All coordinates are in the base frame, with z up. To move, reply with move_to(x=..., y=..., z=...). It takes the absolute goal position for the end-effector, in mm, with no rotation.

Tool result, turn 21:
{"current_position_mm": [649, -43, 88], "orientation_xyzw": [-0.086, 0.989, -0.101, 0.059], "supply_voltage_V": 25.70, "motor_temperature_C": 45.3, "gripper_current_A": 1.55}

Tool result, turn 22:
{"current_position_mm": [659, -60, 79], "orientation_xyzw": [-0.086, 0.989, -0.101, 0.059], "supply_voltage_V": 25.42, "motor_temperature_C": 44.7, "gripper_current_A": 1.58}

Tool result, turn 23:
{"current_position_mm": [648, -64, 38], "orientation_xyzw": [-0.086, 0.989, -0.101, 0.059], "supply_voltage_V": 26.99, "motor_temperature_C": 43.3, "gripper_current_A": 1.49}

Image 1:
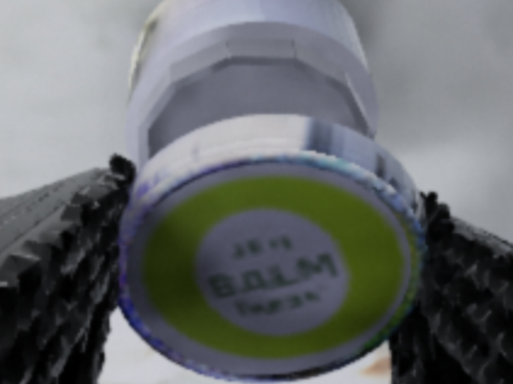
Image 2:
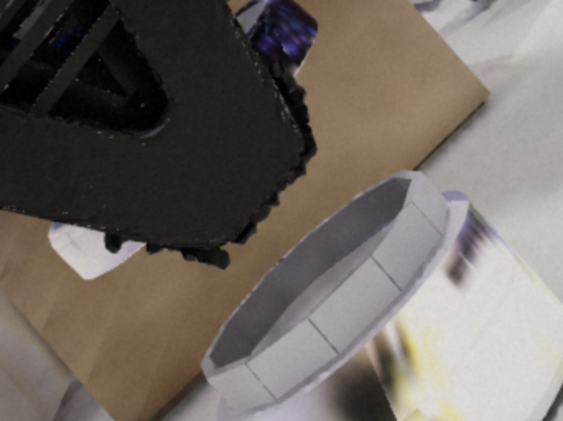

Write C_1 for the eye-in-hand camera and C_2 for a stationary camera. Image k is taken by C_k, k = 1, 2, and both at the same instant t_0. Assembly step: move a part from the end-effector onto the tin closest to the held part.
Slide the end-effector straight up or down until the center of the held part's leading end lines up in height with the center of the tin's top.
move_to(x=648, y=-64, z=19)
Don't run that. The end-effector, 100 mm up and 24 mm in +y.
move_to(x=648, y=-40, z=138)
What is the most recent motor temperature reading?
43.3 C
